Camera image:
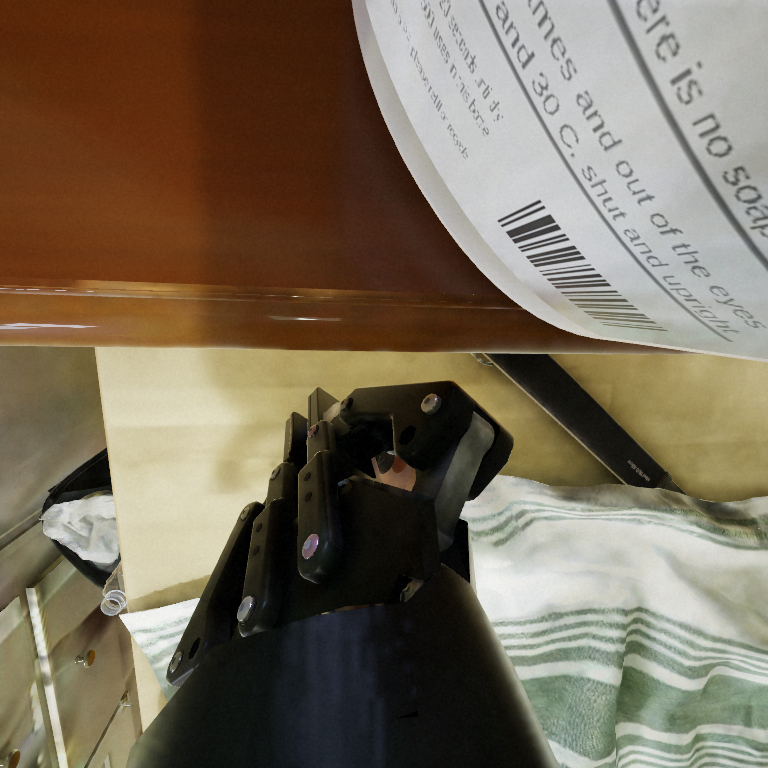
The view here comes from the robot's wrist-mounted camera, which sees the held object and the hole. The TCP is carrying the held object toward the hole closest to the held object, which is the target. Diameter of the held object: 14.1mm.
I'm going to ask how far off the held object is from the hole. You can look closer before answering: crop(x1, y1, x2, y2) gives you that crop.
crop(340, 420, 440, 520)
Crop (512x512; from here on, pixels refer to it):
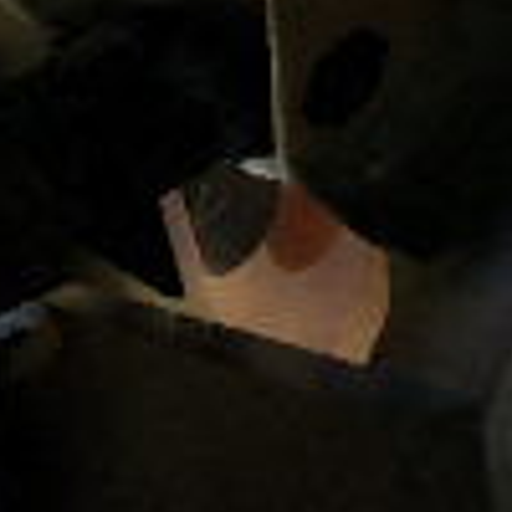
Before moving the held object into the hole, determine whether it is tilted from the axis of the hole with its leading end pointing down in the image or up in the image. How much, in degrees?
Down, 11°
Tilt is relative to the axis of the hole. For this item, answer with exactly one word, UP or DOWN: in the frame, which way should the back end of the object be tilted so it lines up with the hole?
DOWN
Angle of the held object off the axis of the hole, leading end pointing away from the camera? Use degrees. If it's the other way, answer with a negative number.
0
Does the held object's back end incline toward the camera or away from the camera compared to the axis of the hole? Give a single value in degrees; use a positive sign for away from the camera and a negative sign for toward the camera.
0
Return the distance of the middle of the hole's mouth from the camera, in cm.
21.3 cm
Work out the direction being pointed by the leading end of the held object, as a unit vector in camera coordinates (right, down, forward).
[0.73, 0.55, 0.41]
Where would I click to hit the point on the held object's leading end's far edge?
[217, 213]
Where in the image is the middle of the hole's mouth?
[307, 201]
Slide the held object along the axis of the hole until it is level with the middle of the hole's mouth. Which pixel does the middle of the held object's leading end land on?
[277, 235]
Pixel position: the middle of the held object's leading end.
[247, 225]
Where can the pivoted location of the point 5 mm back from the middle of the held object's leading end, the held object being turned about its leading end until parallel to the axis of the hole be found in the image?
[209, 211]
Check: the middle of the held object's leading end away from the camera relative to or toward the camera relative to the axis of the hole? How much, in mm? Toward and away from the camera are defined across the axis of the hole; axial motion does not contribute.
Away, 4 mm
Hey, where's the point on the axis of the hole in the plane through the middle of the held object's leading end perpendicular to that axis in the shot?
[278, 190]
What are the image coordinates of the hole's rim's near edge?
[346, 214]
